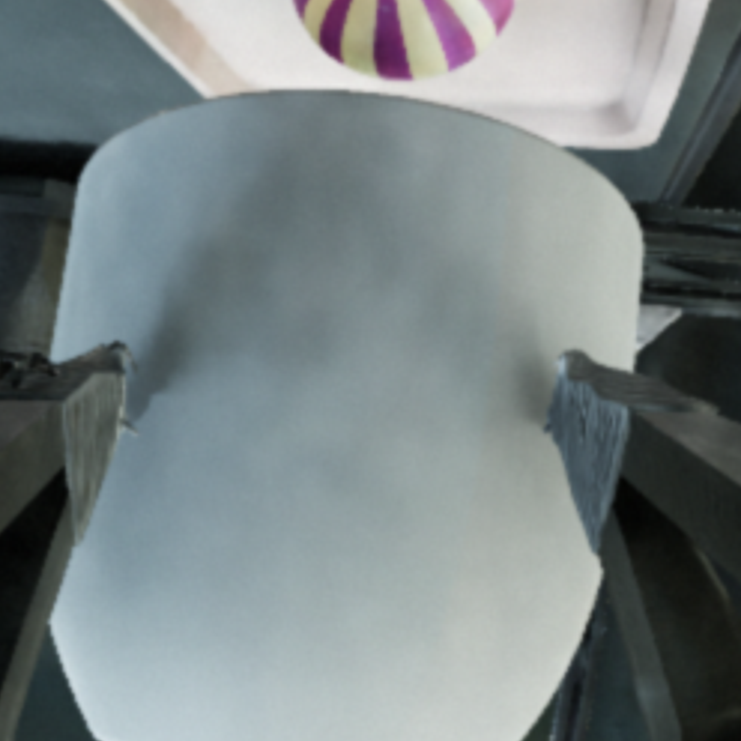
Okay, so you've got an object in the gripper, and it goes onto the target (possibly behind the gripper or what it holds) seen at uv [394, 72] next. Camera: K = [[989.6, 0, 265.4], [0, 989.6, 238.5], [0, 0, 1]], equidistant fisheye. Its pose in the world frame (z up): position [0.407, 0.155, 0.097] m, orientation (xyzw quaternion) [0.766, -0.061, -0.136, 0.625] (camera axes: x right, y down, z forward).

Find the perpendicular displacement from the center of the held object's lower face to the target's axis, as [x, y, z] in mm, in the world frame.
[3.9, -0.6, 0.0]
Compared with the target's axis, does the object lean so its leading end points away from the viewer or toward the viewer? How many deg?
Away, 15 degrees
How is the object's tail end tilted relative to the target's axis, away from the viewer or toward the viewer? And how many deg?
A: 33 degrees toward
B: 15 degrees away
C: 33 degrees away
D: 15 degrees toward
D
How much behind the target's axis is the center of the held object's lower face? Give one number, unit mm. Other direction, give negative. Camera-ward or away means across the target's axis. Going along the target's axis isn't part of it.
0
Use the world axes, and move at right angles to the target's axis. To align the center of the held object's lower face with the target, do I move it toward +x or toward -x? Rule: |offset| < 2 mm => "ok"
+x
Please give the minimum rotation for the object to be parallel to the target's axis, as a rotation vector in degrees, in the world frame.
[15, -3, 0]
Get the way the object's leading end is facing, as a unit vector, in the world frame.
[-0.05, -0.26, -0.97]
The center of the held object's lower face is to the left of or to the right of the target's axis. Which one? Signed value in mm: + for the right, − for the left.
-4
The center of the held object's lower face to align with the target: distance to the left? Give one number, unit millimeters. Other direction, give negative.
-4
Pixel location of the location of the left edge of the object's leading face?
[87, 215]
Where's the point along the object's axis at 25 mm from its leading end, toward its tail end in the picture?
[345, 351]
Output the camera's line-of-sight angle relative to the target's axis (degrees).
69 degrees
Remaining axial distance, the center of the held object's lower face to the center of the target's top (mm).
41 mm
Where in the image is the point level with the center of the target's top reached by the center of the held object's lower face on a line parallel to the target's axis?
[377, 70]
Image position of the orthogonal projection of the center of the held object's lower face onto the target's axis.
[375, 247]
